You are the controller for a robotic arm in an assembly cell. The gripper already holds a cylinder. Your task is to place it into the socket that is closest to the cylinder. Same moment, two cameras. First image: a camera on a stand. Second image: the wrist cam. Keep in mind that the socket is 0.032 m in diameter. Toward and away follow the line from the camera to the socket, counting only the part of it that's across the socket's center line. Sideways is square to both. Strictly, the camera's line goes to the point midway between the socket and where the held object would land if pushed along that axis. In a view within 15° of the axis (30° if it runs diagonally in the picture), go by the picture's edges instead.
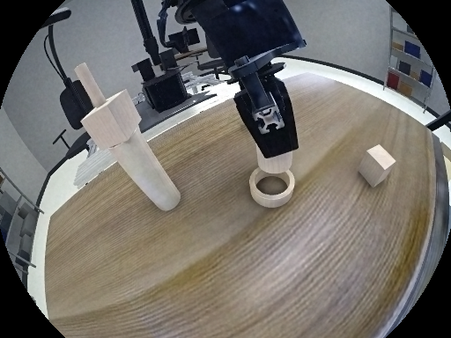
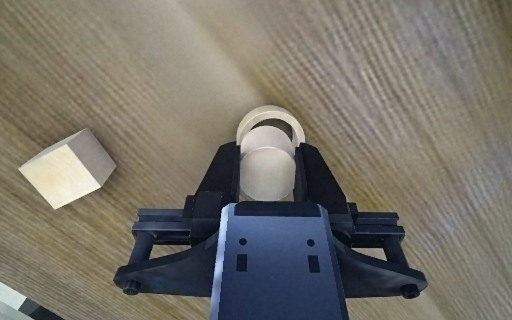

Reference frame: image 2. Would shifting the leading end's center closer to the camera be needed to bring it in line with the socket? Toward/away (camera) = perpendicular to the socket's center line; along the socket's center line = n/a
no

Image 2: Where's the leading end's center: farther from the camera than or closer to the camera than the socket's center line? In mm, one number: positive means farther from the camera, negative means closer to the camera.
-5

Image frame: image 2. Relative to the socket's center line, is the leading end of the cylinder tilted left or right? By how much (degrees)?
6.6 degrees right

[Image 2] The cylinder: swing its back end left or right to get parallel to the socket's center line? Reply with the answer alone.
right

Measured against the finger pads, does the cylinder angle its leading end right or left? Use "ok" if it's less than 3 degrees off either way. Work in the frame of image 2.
ok

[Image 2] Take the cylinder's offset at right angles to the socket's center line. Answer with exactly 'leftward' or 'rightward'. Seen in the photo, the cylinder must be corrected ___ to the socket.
rightward

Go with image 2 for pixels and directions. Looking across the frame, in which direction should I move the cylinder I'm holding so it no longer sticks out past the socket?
To the right.

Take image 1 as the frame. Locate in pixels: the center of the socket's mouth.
(272, 179)

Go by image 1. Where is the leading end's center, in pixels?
(274, 162)

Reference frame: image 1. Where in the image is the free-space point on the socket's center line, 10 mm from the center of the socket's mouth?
(272, 172)

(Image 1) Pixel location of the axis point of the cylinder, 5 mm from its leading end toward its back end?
(274, 157)

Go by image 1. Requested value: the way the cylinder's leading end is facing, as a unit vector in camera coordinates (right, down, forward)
[0.20, 0.75, 0.63]

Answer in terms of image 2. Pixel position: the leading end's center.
(266, 150)

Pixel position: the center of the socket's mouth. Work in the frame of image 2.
(271, 144)

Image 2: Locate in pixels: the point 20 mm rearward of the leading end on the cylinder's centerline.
(266, 165)

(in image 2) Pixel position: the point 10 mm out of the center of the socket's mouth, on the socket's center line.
(274, 150)

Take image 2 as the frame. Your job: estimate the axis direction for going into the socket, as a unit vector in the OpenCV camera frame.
[-0.11, -0.39, 0.91]

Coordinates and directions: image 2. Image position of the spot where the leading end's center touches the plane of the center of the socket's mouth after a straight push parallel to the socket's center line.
(262, 140)

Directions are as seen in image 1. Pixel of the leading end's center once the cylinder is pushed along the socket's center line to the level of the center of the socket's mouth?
(274, 174)
